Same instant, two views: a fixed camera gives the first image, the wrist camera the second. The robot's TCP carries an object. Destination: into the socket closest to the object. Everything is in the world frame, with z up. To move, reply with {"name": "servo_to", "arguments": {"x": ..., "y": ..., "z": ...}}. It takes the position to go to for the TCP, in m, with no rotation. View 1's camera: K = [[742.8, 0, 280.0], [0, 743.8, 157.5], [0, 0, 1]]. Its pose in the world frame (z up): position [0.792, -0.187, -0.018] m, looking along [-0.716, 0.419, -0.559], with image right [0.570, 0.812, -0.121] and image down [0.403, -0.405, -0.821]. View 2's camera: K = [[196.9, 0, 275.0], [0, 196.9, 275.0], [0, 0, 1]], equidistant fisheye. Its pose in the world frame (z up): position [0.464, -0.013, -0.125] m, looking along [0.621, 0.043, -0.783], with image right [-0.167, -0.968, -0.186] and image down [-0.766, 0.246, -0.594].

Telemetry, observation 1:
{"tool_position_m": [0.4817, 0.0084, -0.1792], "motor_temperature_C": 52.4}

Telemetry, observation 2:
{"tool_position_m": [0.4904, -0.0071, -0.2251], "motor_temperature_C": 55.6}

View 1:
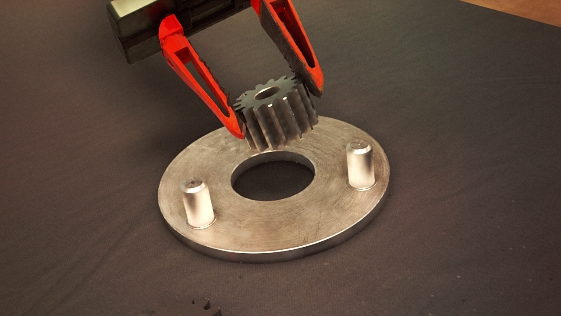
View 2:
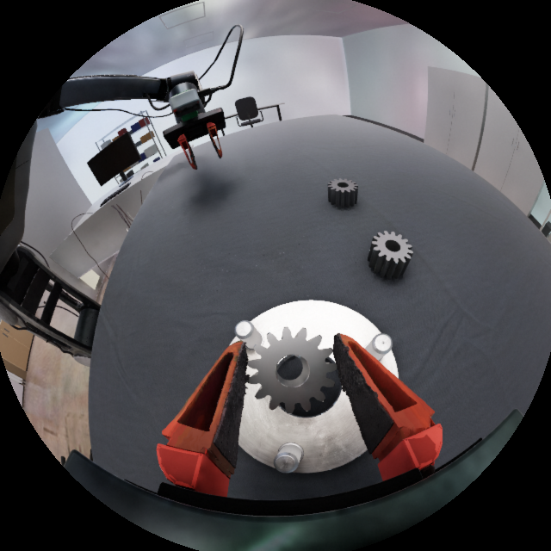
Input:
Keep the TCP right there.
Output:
{"name": "servo_to", "arguments": {"x": 0.4904, "y": -0.0071, "z": -0.2251}}
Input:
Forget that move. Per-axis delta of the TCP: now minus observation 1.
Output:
[0.0087, -0.0155, -0.0459]
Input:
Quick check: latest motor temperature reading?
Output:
55.6 C
